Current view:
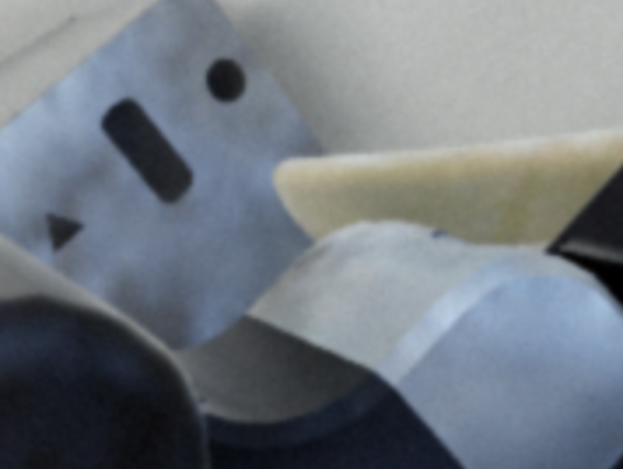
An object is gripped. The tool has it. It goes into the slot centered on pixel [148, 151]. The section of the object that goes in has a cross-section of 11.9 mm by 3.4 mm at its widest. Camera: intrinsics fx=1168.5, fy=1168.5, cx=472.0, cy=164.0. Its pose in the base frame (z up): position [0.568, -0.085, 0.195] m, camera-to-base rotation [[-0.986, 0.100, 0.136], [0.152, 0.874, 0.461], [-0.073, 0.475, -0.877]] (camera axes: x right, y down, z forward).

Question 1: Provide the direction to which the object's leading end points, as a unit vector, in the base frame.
[0.76, 0.29, -0.59]
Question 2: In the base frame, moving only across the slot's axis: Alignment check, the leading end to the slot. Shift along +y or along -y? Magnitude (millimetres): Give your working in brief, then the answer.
Move down in the image ≈ -9.0 mm, along [-0.03, 0.90, 0.44]
Move farther from the camera ≈ -3.8 mm, along [-0.64, 0.32, -0.69]
y: -9.0 × 0.9 + -3.8 × 0.32 = -9.3 mm
=> -y, 9.3 mm
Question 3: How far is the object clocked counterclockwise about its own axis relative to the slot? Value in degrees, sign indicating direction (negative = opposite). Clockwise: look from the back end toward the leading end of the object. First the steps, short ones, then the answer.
Across its leading end, its midline runs from (270, 173) to (321, 240)
Matched to the slot, that would run from (270, 173) to (321, 240)
So it's rolled about 0°
=> 0
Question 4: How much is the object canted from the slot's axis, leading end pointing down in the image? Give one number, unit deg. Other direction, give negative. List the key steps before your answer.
Leading end at (296, 207)
30 mm back along its center line: (471, 199)
If it were straight, that would be at (474, 191)
The difference has a component of 8.1 px down in the image
At about 10.7 px/mm, that's 8.1 / 10.7 = 0.8 mm
Its back end leans asin(0.8 / 30) = 2° that way, so its leading end points up in the image
=> -2
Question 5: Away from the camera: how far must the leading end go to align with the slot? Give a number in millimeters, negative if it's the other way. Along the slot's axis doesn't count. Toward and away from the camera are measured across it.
-3.8
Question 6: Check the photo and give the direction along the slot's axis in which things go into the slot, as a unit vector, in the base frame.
[0.76, 0.31, -0.57]
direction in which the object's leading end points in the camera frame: [-0.66, 0.05, 0.75]
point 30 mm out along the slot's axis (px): (277, 127)
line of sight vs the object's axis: 33°
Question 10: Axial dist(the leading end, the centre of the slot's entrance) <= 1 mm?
no
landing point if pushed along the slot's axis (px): (185, 217)
